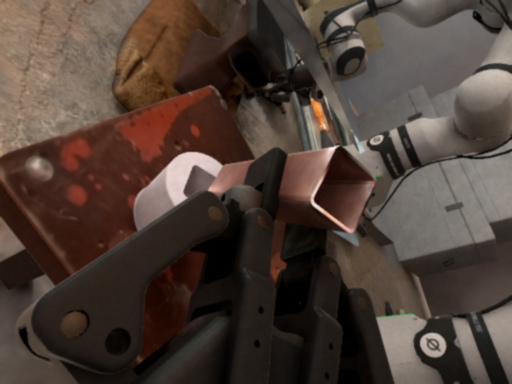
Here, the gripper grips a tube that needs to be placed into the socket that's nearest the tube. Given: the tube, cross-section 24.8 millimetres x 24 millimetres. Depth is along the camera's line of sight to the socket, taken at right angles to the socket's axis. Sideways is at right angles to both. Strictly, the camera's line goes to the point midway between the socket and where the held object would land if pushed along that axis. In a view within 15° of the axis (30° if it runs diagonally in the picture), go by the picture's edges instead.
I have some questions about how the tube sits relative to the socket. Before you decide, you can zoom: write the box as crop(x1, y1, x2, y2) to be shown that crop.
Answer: crop(90, 50, 310, 270)
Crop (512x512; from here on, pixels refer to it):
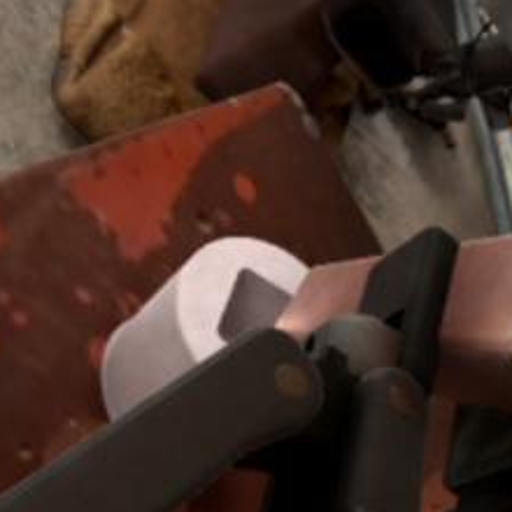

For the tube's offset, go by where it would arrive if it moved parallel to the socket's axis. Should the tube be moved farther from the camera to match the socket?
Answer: No

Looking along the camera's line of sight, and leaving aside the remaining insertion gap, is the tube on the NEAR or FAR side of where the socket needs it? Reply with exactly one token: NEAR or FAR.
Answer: FAR

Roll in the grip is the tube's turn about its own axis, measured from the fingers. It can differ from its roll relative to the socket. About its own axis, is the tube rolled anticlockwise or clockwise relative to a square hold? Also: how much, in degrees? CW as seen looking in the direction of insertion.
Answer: clockwise, 0.7 degrees

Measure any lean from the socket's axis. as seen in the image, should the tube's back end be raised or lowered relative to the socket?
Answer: it should be raised.

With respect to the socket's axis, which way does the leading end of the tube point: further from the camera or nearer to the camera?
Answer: further

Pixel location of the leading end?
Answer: (325, 323)

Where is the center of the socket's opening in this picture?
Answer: (266, 321)

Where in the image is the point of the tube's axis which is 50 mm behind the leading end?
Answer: (413, 324)

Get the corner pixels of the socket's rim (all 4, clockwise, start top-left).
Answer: (241, 264), (313, 308), (292, 379), (214, 335)

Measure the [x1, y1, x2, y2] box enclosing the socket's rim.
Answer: [214, 264, 313, 379]

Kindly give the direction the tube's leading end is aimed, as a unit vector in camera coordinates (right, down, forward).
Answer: [-0.46, -0.01, 0.89]

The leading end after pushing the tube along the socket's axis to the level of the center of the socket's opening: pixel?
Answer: (307, 335)

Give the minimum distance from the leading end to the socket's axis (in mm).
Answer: 13.5 mm
